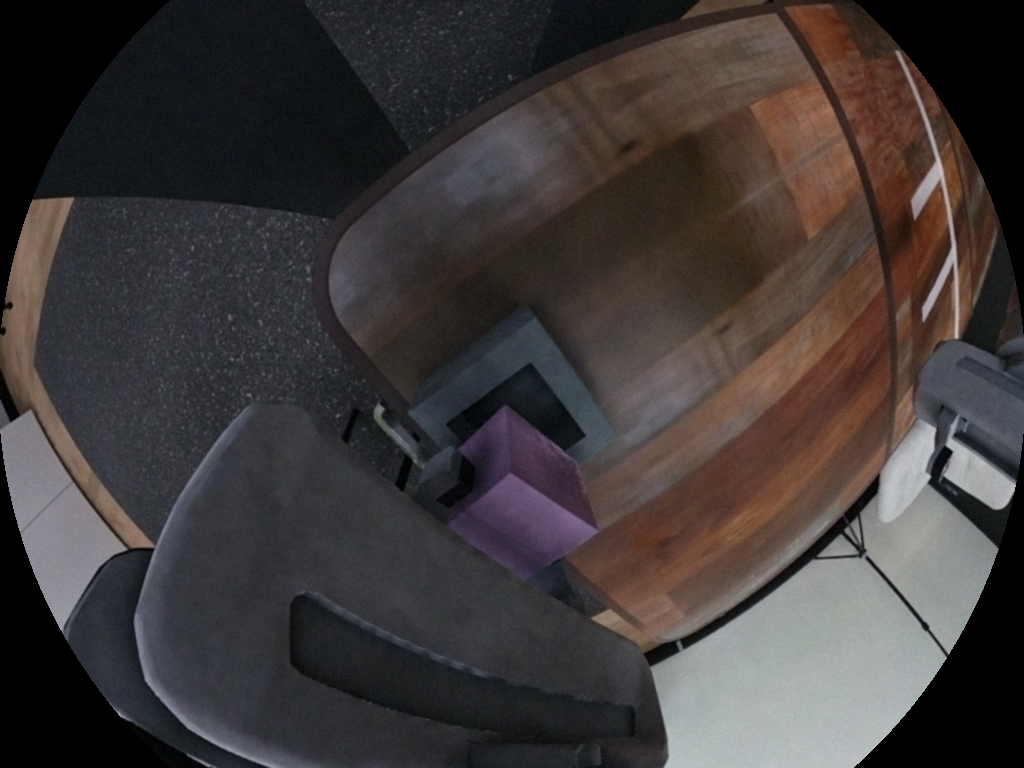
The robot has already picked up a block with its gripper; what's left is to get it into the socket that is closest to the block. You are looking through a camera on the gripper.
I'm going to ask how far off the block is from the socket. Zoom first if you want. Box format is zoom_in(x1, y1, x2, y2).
zoom_in(340, 270, 640, 570)
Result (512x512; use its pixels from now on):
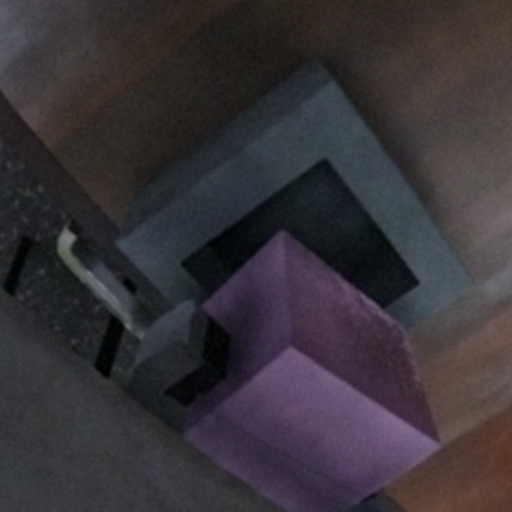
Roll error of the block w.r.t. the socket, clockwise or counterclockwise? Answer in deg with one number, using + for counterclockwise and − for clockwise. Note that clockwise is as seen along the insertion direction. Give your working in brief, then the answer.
Across its leading end, its midline runs from (231, 378) to (346, 279)
Matched to the socket, that would run from (220, 370) to (356, 289)
So it's rolled about 11° counterclockwise
Answer: 11
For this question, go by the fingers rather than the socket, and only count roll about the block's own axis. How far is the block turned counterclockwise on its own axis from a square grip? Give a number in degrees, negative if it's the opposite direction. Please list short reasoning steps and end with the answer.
Across its leading end, its midline runs from (231, 378) to (346, 279)
Square in the fingers, that would run from (222, 372) to (354, 286)
So it's rolled about 8° counterclockwise
Answer: 8
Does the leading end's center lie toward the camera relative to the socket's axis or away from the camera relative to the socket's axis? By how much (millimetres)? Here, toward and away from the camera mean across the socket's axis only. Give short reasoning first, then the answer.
Leading end at (285, 332), socket at (304, 274)
Gap along the axis ≈ 4.7 mm
Pushed straight in, it lands at (284, 323)
Its miss has a component of 44.6 px away from the camera
Scale that way ≈ 2.89 px/mm
Offset = 44.6 / 2.89 = 15.4 mm
Answer: Away, 15.4 mm
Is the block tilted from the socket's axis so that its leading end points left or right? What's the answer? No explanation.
Right
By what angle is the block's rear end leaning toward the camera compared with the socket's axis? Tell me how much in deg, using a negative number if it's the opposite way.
-3
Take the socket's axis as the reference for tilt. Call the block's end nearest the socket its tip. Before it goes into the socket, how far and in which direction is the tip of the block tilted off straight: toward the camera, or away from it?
3° toward the camera
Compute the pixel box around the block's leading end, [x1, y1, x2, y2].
[167, 227, 403, 415]
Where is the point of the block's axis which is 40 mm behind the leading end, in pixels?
(292, 432)
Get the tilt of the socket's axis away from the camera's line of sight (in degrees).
29°
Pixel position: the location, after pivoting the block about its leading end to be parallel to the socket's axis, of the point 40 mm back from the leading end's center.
(300, 424)
